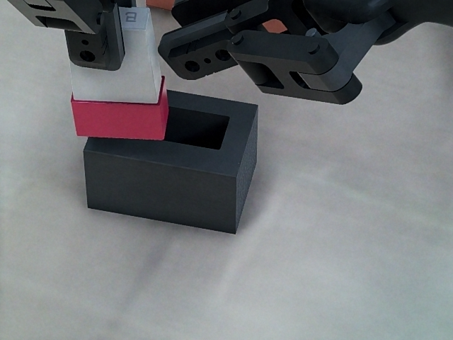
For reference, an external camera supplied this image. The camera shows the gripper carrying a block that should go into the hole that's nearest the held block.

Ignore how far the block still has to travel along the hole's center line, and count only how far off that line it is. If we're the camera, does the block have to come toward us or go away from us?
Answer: away from us

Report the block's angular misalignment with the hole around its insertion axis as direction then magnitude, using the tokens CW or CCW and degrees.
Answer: CCW 6.8

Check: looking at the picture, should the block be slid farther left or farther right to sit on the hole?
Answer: Farther right

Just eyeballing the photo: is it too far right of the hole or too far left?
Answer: It's too far left.

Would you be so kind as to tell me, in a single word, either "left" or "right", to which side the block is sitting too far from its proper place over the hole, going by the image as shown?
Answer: left

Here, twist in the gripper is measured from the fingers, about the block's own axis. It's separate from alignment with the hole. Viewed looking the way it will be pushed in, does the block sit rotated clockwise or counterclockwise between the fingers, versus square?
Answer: counterclockwise

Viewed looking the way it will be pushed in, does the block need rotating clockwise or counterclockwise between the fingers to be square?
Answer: clockwise

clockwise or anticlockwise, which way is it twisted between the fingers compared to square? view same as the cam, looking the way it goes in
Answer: anticlockwise

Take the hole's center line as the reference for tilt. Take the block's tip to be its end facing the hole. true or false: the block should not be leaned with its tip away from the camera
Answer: true

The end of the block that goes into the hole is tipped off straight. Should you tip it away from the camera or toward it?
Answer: toward

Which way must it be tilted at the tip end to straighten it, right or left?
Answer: left

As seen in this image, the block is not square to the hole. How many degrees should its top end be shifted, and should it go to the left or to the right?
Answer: 3.4 degrees, to the right
